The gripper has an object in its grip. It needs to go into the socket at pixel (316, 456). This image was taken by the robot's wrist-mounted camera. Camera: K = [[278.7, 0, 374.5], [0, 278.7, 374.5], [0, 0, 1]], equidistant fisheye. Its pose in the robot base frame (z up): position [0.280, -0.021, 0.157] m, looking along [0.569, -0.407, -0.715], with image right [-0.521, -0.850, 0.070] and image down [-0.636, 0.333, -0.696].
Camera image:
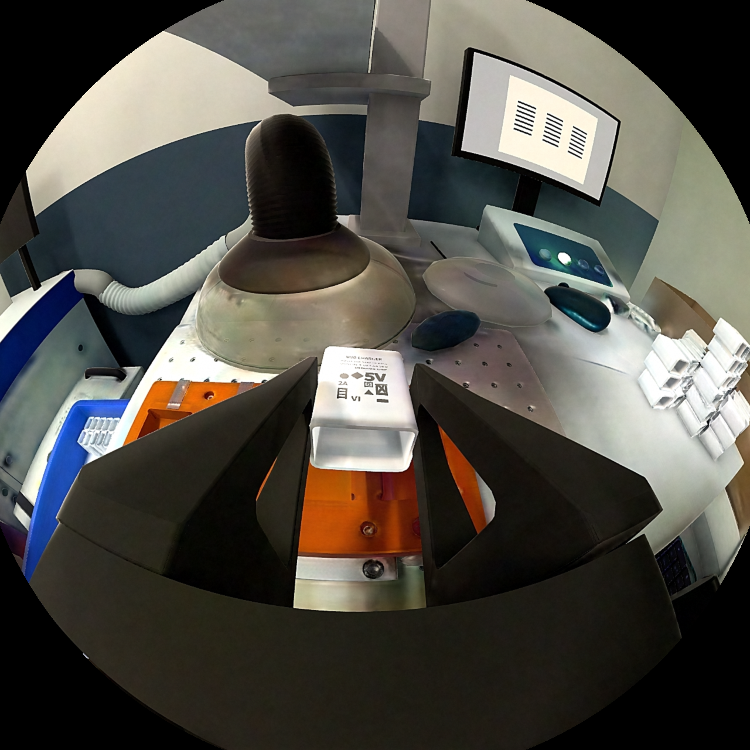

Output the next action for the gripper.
Swing the object's rear end 4 degrees to the left and 9 degrees nearer to the camera, pivoting on its bottom. Shift the object 20.6 mm to the left and 4.0 mm further from the camera. Then slide it straight in.
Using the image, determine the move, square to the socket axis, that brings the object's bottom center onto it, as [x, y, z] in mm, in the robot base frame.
[11.6, 17.5, 0.0]
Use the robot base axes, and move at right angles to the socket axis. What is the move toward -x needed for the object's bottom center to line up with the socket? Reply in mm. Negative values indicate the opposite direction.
-11.6
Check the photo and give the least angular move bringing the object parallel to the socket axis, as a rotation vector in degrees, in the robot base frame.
[-7, -7, 0]
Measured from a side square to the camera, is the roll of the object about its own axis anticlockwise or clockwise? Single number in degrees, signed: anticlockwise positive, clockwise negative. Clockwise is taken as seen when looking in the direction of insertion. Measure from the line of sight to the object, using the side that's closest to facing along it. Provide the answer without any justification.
4
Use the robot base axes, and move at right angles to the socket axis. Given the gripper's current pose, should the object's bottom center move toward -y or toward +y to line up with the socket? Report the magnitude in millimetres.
+y, 17.5 mm
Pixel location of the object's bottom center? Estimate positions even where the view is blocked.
(359, 424)
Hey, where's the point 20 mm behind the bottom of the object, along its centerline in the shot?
(363, 385)
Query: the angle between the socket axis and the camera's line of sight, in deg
28 degrees
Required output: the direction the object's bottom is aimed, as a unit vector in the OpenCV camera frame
[-0.11, 0.80, 0.59]
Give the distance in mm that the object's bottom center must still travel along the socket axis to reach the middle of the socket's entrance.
32.4 mm
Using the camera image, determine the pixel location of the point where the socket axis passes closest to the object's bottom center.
(308, 419)
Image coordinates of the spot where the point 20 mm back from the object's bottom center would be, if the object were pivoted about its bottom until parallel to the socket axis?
(360, 392)
